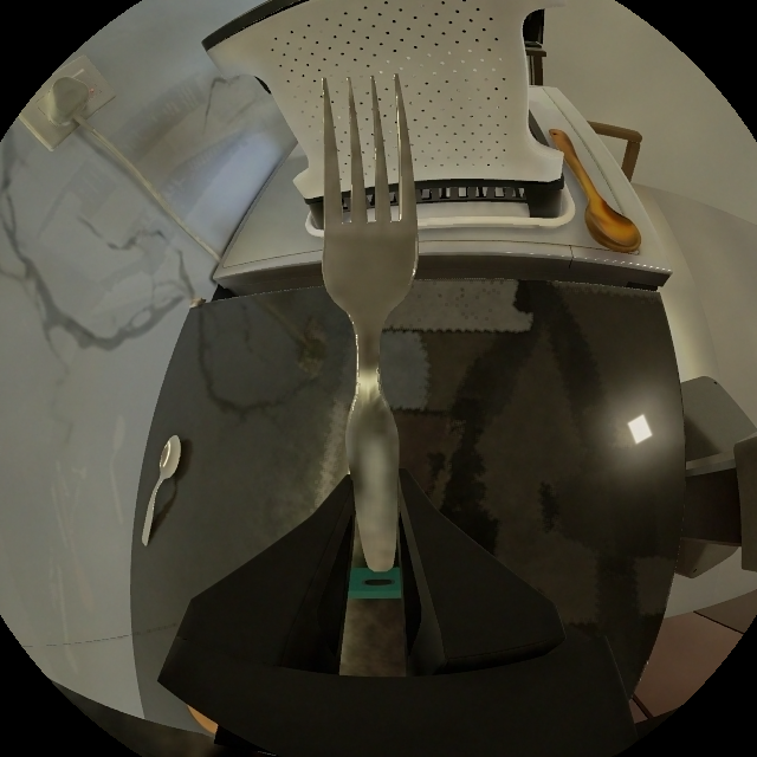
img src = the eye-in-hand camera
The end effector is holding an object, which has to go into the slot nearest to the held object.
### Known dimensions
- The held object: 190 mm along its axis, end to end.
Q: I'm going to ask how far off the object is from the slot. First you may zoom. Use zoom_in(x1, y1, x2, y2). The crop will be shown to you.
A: zoom_in(320, 500, 440, 620)
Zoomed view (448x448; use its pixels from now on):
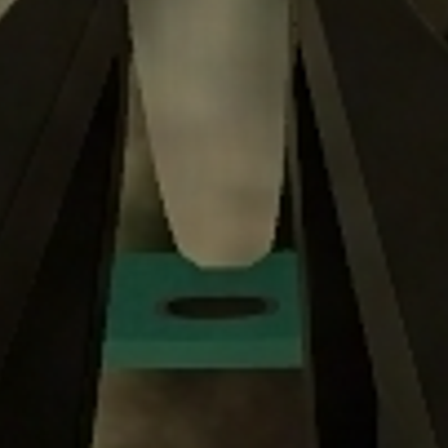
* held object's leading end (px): (226, 266)
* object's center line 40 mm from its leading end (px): (213, 84)
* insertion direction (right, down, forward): [0.11, 0.74, 0.67]
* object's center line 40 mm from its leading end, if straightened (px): (185, 186)
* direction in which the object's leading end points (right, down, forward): [0.04, 0.91, 0.42]
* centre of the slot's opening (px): (216, 307)
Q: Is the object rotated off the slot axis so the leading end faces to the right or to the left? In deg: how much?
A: left, 3.7 deg
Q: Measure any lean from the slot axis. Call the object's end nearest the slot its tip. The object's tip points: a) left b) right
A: a
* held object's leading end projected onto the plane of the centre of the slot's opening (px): (248, 306)
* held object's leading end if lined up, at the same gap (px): (188, 267)
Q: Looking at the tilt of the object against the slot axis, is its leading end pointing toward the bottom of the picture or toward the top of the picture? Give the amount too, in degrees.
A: down, 17.4 deg
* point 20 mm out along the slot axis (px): (200, 284)
